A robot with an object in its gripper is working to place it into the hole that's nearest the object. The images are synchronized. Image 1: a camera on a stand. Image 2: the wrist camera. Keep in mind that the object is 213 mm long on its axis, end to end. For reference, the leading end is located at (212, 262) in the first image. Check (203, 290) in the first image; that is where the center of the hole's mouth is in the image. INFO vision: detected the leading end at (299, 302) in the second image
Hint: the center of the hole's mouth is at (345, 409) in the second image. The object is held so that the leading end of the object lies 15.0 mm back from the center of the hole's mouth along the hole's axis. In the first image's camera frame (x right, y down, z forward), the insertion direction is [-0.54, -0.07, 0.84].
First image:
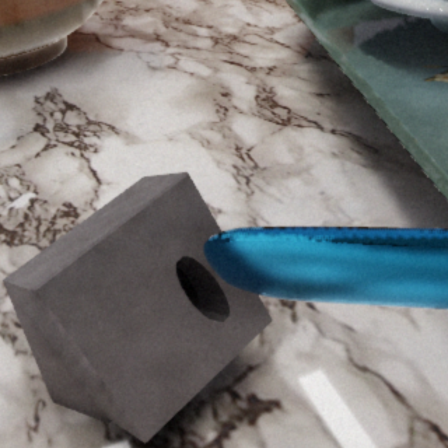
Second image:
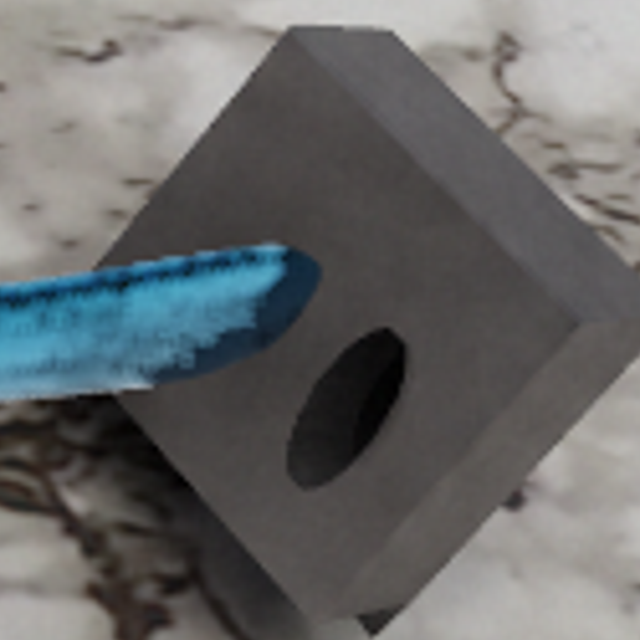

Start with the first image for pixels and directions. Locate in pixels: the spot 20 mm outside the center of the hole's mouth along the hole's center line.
(275, 304)
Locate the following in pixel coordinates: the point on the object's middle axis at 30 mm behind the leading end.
(366, 278)
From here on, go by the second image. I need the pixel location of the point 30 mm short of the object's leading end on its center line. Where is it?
(77, 326)
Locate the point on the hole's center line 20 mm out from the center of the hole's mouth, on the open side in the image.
(212, 428)
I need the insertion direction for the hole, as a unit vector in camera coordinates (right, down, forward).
[0.65, 0.04, 0.76]
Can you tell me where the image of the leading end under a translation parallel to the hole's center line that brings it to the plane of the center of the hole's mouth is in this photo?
(397, 294)
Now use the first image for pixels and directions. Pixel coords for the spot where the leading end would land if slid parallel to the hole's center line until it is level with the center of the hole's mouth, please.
(163, 256)
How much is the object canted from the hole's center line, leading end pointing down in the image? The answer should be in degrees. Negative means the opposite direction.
0
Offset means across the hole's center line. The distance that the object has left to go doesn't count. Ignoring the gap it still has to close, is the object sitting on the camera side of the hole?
Yes
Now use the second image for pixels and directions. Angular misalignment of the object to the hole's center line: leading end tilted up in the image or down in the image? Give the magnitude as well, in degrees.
up, 1°
